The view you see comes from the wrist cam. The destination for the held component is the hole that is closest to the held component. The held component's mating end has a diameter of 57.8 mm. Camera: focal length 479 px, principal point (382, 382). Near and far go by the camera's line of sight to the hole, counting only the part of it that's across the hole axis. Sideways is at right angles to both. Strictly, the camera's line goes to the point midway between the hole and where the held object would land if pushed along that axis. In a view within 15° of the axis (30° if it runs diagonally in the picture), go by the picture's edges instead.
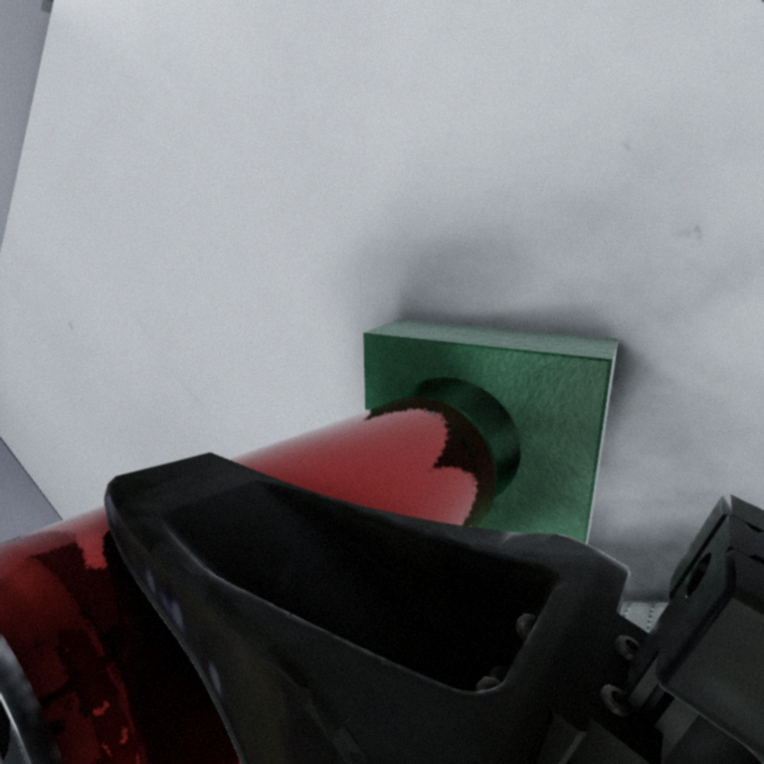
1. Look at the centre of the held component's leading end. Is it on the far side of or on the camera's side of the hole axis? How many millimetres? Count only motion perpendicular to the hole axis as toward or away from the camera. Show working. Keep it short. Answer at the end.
Leading end at (433, 463), hole at (451, 442)
Gap along the axis ≈ 20.6 mm
Pushed straight in, it lands at (451, 443)
Its miss has a component of 0.2 px away from the camera
Scale that way ≈ 1.97 px/mm
Offset = 0.2 / 1.97 = 0.1 mm
Final answer: Far side, 0.1 mm

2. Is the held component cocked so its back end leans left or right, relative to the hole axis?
Left

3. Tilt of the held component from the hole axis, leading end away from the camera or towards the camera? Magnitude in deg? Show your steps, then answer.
Leading end at (433, 463)
50 mm back along its center line: (362, 511)
If it were straight, that would be at (371, 532)
The difference has a component of 7.6 px towards the camera
At about 2.35 px/mm, that's 7.6 / 2.35 = 3.2 mm
Its back end leans asin(3.2 / 50) = 4° that way, so its leading end points away from the camera
Final answer: Away, 4 degrees

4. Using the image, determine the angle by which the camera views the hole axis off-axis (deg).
32 degrees

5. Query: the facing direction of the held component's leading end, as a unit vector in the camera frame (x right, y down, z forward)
[0.53, -0.15, 0.84]

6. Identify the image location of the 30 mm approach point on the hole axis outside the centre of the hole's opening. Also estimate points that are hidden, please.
(423, 473)

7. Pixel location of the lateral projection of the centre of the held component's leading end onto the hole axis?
(433, 463)
